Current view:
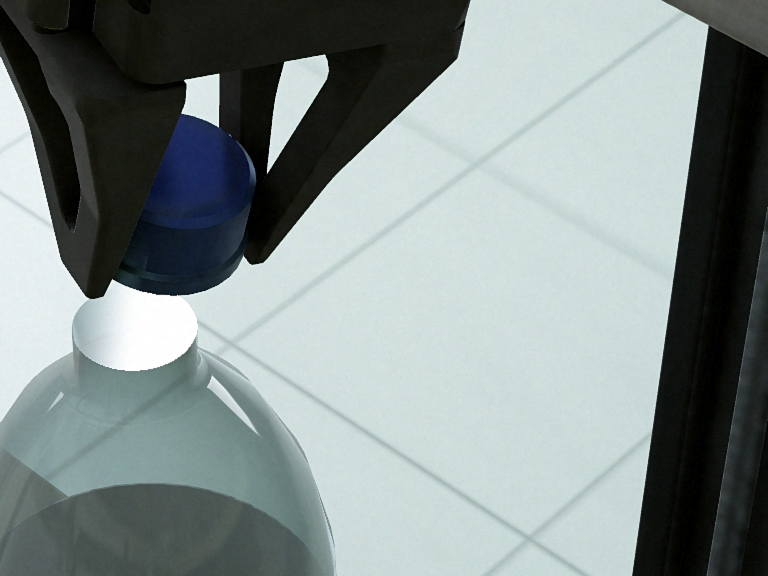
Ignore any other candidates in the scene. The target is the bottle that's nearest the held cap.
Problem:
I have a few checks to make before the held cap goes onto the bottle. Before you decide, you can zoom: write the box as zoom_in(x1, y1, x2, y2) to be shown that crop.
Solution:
zoom_in(20, 100, 360, 440)
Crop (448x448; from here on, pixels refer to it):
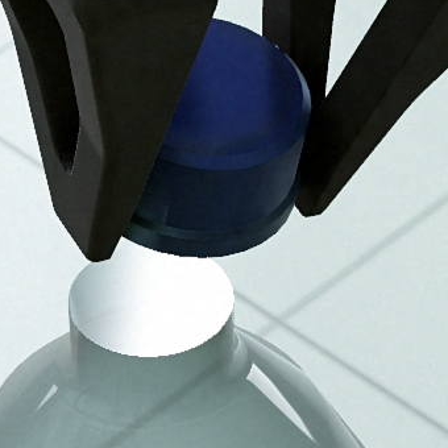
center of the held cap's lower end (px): (185,175)
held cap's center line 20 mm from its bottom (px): (205,84)
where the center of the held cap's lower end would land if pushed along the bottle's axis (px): (187,252)
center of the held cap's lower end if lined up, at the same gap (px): (148,221)
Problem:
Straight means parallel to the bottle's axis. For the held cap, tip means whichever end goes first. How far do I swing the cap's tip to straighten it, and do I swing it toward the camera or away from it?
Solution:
4°, toward the camera
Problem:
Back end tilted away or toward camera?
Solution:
toward
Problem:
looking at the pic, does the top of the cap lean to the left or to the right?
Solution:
right
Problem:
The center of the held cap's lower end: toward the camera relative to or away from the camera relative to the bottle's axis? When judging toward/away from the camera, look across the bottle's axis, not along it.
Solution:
away
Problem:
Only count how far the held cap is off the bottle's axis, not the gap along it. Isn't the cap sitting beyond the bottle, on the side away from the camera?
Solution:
Yes
